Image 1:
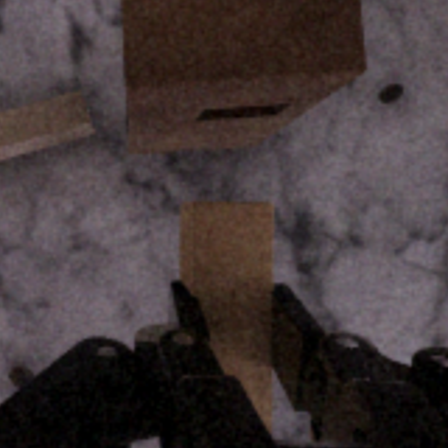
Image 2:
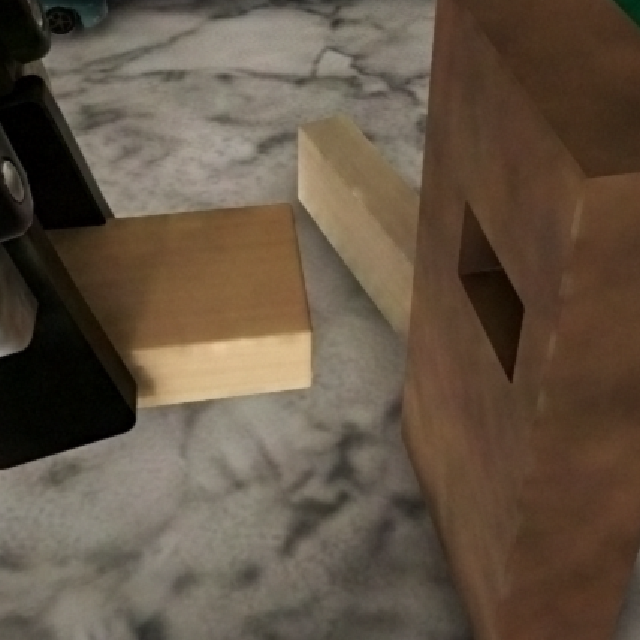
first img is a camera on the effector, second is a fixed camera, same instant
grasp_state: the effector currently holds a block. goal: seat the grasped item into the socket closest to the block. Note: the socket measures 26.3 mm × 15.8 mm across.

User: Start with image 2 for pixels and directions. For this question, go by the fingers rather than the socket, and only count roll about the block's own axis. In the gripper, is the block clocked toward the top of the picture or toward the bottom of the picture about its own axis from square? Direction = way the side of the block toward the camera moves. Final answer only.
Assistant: down

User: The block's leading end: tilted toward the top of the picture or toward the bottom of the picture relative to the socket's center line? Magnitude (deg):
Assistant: 2° down

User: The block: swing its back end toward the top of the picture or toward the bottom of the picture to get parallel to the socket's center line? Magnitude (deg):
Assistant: 2° down

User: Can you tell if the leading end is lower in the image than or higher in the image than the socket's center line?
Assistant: higher

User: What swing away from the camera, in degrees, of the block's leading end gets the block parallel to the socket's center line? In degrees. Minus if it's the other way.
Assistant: 4

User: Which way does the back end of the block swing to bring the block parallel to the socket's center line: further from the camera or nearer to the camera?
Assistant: nearer

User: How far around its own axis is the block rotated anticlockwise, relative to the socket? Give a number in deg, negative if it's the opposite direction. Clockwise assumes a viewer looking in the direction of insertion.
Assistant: -11

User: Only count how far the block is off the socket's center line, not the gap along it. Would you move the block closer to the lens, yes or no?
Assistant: Yes

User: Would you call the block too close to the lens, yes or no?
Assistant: No

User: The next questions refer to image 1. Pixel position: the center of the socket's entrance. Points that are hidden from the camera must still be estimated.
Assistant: [241, 112]

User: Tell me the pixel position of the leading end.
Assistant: [225, 202]

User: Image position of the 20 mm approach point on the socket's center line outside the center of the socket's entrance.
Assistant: [245, 175]

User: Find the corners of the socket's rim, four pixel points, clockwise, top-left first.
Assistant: [202, 109], [291, 103], [276, 115], [195, 121]

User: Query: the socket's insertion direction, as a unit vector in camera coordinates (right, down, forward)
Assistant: [-0.05, -1.00, 0.06]

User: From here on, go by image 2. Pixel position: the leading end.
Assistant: [301, 293]

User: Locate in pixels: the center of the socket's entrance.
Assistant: [487, 289]

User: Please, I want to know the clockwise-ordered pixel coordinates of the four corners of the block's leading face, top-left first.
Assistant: [291, 200], [313, 332], [312, 388], [291, 260]

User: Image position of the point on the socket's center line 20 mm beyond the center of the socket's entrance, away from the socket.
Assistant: [362, 307]

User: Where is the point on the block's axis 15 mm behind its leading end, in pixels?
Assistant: [202, 303]

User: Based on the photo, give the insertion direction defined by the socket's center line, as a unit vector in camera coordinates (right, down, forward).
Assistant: [0.96, -0.12, 0.25]

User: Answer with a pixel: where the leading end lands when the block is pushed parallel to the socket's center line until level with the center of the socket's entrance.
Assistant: [473, 268]

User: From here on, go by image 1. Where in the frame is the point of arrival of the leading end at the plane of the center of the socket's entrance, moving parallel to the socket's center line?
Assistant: [219, 115]
